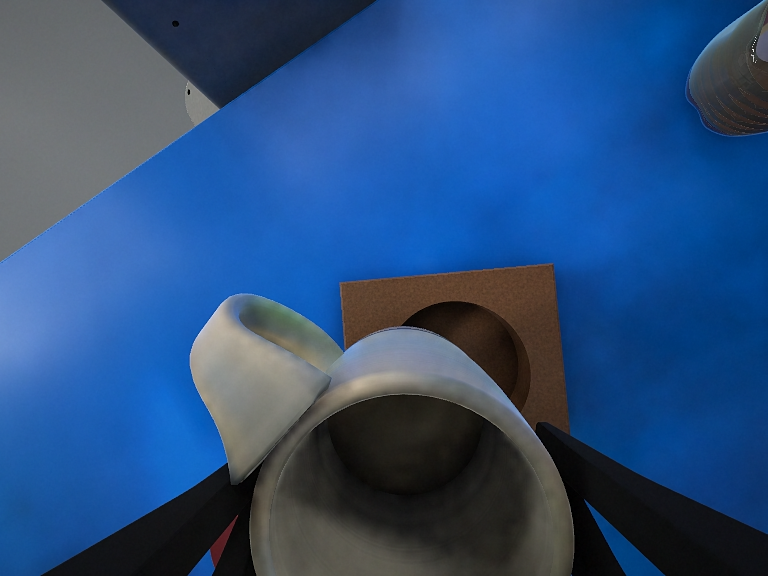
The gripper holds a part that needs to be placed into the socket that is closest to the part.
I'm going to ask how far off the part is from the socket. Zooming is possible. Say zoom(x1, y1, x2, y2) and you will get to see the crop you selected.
zoom(190, 156, 610, 576)
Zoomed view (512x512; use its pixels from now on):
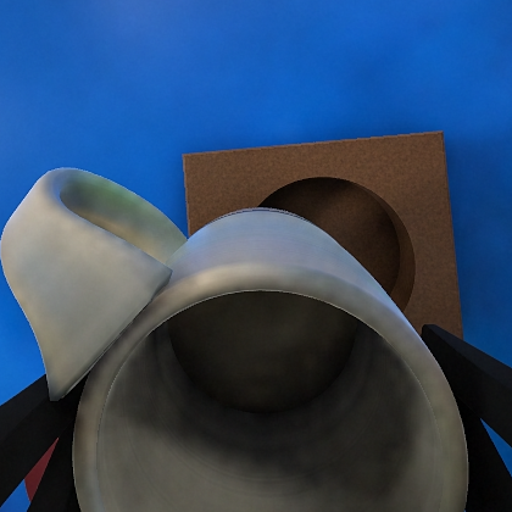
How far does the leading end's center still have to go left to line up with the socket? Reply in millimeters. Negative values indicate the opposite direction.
-28.6
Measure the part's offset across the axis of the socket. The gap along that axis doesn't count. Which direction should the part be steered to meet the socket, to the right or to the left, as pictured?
It should be steered to the right.
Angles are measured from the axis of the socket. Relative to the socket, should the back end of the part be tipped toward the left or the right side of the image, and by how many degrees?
Toward the left side, 5 degrees
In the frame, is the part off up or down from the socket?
down
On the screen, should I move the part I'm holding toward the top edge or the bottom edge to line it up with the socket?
top
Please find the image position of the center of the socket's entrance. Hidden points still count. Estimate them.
(324, 264)
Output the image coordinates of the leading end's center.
(260, 302)
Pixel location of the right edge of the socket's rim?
(415, 266)
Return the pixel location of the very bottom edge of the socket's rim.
(324, 353)
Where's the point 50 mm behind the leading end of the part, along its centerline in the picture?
(264, 351)
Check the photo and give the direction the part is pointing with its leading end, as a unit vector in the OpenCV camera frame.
[0.03, 0.04, 1.00]
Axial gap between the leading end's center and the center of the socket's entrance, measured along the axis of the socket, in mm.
Can't tell exactly when looking along the axis: roughly 5 to 27 mm. A look from the side would help.
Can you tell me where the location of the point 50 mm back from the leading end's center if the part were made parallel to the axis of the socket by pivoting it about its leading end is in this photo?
(251, 353)
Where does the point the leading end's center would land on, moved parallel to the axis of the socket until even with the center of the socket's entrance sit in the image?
(263, 287)
